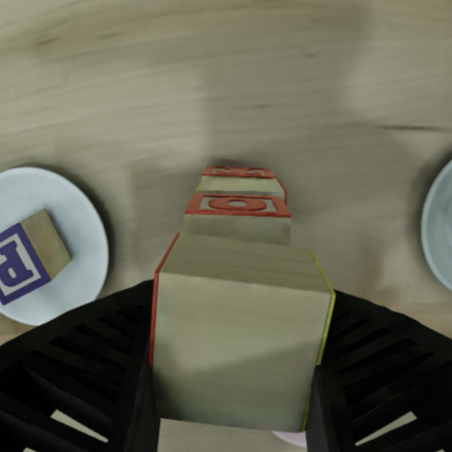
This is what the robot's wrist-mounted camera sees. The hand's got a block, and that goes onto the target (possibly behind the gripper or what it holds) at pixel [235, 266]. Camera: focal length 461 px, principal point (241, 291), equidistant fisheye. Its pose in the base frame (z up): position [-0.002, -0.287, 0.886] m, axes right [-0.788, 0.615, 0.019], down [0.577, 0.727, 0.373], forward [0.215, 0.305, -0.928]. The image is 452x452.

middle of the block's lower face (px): (236, 300)
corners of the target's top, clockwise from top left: (183, 210), (292, 214), (284, 317), (183, 314)
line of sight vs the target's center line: 19 degrees
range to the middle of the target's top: 12.8 cm
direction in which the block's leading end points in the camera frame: [0.00, -0.35, 0.94]
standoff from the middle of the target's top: 23 mm
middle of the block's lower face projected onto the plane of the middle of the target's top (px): (235, 268)
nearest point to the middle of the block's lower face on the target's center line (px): (236, 298)
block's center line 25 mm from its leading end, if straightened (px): (237, 354)
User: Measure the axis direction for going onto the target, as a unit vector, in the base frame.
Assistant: [0.00, 0.00, -1.00]
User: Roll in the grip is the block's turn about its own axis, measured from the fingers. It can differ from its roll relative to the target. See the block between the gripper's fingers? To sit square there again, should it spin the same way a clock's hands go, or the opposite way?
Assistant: It should spin the opposite way to a clock's hands, by 7°.
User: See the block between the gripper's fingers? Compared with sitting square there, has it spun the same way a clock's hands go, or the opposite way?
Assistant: It has spun the same way as a clock's hands, by 7°.
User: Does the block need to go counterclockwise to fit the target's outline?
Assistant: Yes
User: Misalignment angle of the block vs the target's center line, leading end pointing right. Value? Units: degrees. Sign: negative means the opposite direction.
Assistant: 1
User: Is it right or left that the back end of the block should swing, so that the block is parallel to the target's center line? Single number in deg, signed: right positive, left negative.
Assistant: 1
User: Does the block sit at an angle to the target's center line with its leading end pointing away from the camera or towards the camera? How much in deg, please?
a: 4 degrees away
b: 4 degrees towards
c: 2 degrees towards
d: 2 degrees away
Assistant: d
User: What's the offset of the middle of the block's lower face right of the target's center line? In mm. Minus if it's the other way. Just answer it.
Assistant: 0
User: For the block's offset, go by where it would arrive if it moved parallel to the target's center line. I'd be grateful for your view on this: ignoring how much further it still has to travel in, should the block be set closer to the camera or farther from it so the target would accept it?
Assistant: closer
